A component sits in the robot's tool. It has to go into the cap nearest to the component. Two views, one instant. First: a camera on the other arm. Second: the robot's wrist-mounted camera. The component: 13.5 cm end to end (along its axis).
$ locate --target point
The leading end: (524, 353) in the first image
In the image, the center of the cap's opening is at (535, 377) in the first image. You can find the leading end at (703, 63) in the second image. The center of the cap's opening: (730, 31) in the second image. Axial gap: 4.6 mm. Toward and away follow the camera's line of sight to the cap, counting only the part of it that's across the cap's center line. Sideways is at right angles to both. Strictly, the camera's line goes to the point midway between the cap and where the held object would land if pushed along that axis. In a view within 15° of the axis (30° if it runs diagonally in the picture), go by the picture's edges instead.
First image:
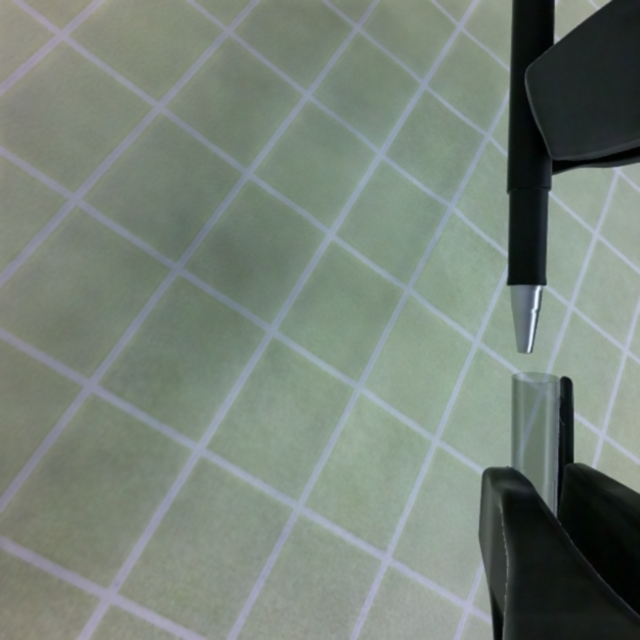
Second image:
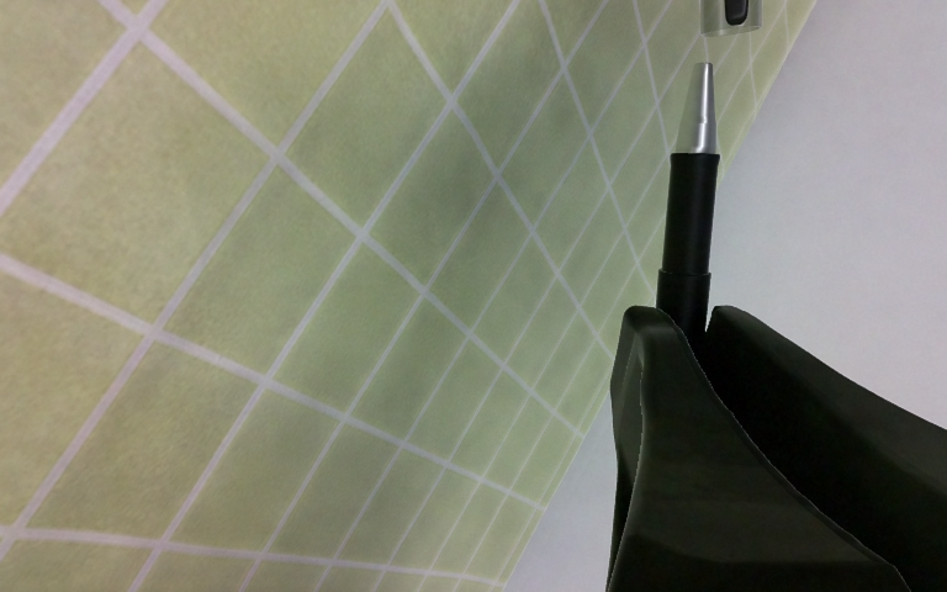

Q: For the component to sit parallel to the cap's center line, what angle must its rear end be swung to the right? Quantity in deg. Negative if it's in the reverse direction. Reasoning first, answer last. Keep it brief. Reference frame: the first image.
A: Leading end at (524, 353)
50 mm back along its center line: (530, 132)
If it were straight, that would be at (528, 125)
The difference has a component of 2.2 px to the right
At about 4.96 px/mm, that's 2.2 / 4.96 = 0.4 mm
Its rear end leans asin(0.4 / 50) = 0° that way
So: 0
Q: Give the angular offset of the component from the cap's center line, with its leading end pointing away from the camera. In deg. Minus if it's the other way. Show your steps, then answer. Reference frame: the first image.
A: Leading end at (524, 353)
50 mm back along its center line: (530, 132)
If it were straight, that would be at (528, 125)
The difference has a component of 5.6 px further from the camera
At about 1.02 px/mm, that's 5.6 / 1.02 = 5.5 mm
Its rear end leans asin(5.5 / 50) = 6° that way, so its leading end points nearer to the camera
So: -6
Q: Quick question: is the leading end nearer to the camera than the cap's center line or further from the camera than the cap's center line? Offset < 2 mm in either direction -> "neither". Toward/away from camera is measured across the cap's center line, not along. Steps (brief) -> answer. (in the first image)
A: The first image: leading end at (524, 353), cap at (535, 377)
The second image: leading end at (703, 63), cap at (730, 31)
Let g be the gap along the axis, d the offset away from the first image's camera, and s the offset to the right in the first image
s ≈ -2.2 mm
In the first image it looks 5.4 mm out along the axis: 0.97 g + 0.24 d = 5.4
In the second image it looks -4.5 mm across the axis (right is positive): -0.87 d + 0.49 s = -4.5
Solving: g = 4.6 mm, d = 3.9 mm
So: Further
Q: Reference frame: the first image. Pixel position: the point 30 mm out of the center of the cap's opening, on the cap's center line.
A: (537, 240)
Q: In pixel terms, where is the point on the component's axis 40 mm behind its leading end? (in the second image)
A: (683, 288)
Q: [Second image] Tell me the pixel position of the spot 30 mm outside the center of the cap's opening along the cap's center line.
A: (730, 208)
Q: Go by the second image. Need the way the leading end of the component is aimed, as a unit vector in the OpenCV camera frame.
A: [0.02, -0.98, -0.20]
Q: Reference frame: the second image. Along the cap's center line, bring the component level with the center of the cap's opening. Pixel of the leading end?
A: (702, 35)
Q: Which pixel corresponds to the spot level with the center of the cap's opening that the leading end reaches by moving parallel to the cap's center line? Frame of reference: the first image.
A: (524, 372)
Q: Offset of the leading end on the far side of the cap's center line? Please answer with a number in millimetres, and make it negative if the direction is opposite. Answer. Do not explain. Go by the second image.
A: 0.1
